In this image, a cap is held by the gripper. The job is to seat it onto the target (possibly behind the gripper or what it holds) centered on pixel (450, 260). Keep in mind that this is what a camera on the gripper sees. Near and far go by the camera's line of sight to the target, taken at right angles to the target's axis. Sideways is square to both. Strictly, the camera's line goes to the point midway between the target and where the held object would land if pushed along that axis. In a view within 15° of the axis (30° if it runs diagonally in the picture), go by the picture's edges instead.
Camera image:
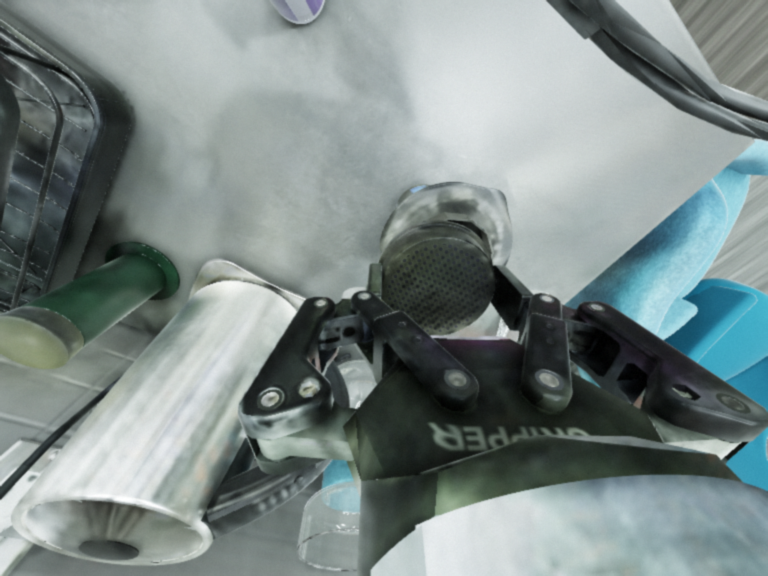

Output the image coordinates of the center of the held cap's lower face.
[432, 277]
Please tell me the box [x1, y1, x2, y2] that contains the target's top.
[408, 217, 493, 295]
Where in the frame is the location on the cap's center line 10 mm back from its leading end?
[435, 285]
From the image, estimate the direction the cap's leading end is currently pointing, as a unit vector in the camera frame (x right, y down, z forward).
[-0.01, -0.50, 0.87]
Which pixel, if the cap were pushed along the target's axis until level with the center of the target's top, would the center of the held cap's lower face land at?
[425, 260]
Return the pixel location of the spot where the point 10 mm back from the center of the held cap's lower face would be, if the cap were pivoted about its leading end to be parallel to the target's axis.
[435, 285]
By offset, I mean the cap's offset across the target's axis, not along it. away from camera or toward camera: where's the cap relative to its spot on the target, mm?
toward camera, 9.5 mm
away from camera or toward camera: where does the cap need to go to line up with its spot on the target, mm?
away from camera, 9.5 mm
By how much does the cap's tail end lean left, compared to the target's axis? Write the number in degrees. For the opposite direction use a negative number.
1.1
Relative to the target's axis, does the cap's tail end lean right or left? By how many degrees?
1.1° left
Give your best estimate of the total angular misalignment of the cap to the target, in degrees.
1.6
